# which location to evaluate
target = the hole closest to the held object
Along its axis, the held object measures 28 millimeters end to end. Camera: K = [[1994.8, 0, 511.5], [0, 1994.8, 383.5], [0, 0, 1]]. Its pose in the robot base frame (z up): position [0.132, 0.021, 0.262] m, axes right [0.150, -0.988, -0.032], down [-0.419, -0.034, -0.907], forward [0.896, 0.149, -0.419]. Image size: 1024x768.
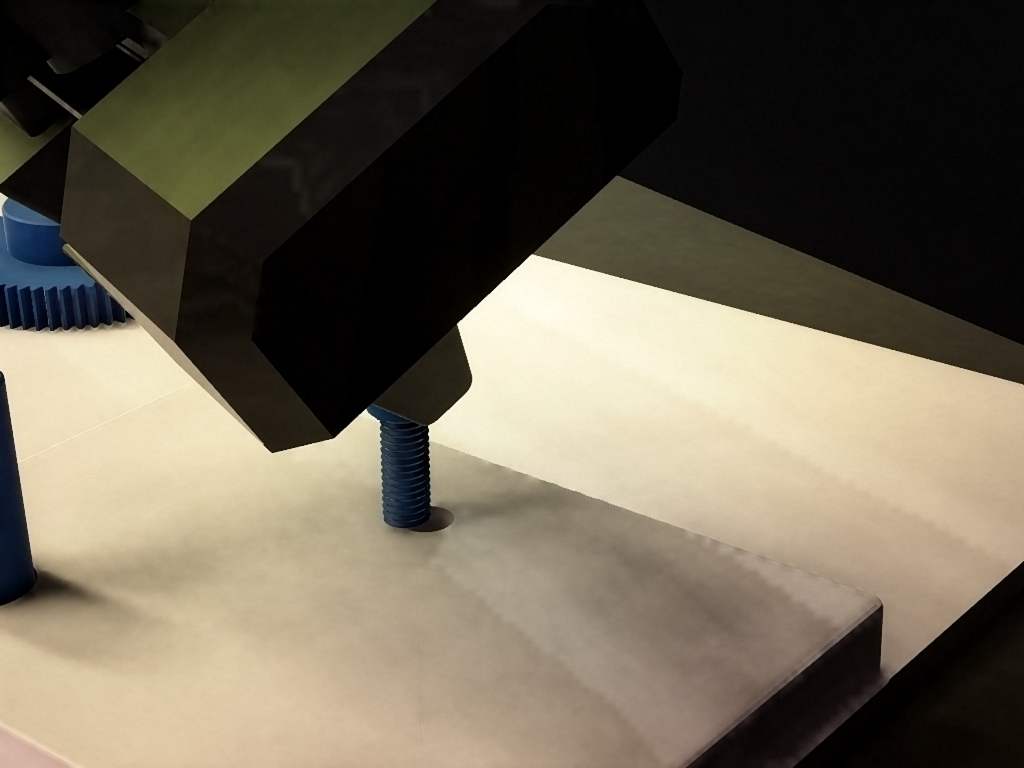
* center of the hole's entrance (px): [427, 518]
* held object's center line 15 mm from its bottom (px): [404, 436]
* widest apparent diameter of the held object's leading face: 48 px
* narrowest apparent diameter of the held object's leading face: 22 px
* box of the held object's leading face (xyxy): [382, 506, 431, 528]
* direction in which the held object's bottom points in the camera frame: [0.00, 0.91, 0.40]
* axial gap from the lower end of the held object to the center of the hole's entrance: 0.7 mm
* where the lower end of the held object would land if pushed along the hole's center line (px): [407, 520]
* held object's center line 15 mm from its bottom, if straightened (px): [402, 437]

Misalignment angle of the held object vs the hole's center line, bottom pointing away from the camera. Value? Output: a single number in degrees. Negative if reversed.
-0.8

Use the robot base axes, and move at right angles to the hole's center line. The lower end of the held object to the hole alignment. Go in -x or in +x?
+x

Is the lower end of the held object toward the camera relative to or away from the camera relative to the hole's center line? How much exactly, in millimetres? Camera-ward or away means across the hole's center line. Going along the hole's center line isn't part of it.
toward, 0.4 mm

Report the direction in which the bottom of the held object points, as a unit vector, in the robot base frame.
[-0.02, 0.02, -1.00]

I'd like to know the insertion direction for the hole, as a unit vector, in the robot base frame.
[0.00, 0.00, -1.00]

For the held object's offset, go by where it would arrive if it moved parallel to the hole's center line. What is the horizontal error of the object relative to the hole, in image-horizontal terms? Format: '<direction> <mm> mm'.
left 3.4 mm

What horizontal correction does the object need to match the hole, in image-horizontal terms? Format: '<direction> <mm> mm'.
right 3.4 mm

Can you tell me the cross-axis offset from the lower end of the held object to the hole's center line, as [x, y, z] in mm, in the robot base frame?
[1.1, -3.2, 0.0]
